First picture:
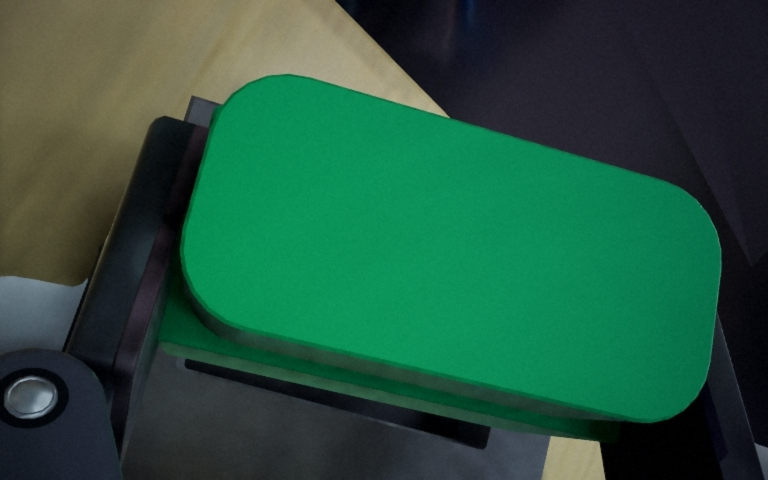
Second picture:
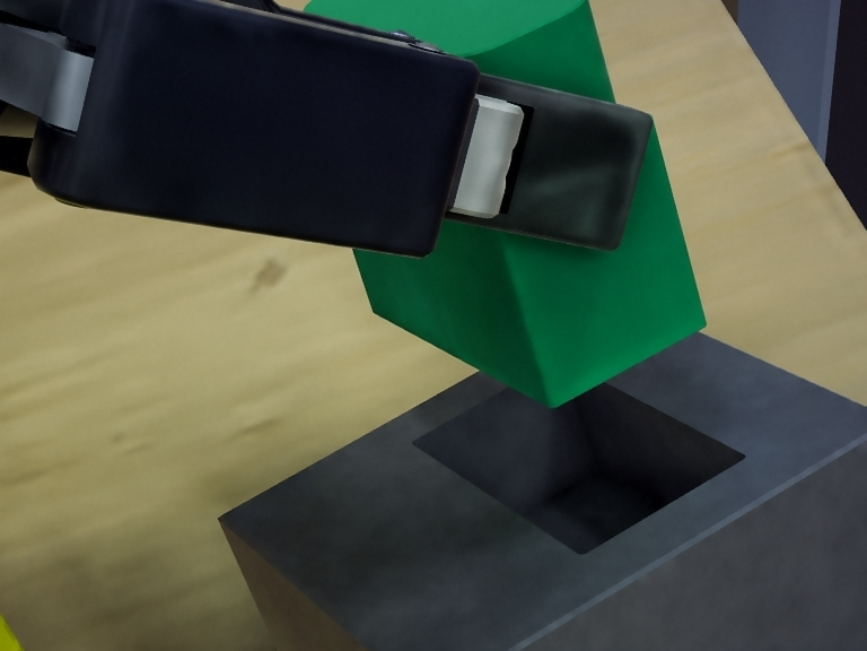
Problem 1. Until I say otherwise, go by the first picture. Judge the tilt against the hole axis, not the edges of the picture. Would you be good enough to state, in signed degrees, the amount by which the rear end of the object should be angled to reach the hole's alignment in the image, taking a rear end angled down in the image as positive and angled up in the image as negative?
+2°
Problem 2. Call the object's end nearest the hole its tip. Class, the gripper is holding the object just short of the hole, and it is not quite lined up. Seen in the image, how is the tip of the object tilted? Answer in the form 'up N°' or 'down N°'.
down 2°
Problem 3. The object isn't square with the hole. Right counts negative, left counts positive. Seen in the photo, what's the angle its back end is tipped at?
-3°
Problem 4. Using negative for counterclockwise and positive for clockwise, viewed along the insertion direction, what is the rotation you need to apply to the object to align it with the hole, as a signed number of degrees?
+2°
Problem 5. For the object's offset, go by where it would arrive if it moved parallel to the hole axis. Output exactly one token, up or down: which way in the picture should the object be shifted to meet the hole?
down
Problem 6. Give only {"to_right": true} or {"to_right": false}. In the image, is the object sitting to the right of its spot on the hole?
{"to_right": false}
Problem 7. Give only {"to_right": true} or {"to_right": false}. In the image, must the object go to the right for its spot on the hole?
{"to_right": true}
